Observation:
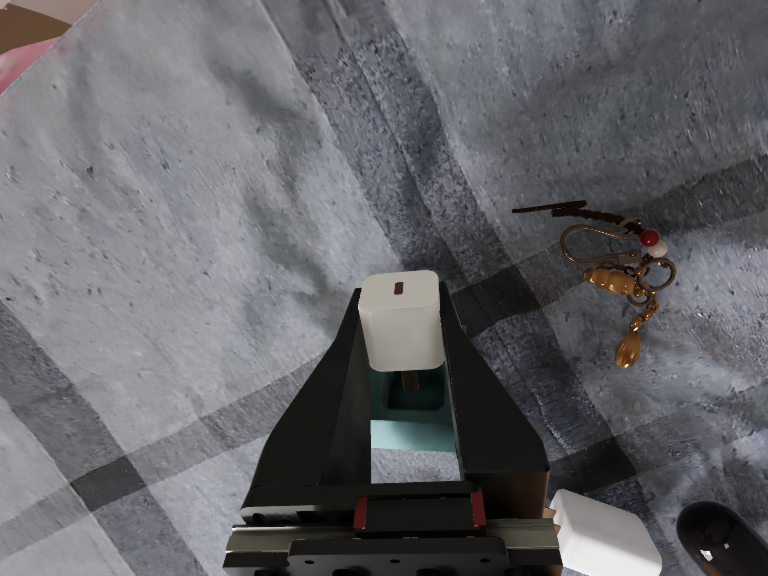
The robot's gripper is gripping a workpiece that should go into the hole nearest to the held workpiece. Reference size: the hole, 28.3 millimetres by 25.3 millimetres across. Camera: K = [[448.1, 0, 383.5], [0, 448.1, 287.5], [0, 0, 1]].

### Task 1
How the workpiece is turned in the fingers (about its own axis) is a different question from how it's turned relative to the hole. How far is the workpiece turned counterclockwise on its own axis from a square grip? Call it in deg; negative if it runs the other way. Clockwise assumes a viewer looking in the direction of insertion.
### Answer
-1
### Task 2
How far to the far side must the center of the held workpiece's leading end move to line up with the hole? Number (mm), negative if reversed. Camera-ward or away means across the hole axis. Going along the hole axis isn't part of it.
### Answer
+8
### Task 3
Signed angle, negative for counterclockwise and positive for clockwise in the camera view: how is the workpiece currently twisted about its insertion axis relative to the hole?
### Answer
-4°
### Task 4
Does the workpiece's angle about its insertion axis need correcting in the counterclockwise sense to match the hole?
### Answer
No.
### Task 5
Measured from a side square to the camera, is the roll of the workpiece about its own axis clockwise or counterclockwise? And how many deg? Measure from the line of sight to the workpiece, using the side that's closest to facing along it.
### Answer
clockwise, 7°
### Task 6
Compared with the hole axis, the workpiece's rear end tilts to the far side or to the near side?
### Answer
far side
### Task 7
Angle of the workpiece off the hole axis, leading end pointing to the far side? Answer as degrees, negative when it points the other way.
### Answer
-14
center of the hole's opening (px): [413, 384]
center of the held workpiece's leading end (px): [411, 378]
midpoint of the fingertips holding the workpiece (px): [404, 309]
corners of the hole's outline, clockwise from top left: [386, 361], [445, 362], [443, 411], [379, 408]
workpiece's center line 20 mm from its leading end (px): [406, 341]
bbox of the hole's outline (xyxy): [379, 361, 445, 411]
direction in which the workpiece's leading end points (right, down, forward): [0.14, 0.85, 0.51]
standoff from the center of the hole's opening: 17 mm
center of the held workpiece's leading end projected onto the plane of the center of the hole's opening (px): [415, 400]
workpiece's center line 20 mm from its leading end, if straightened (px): [406, 350]
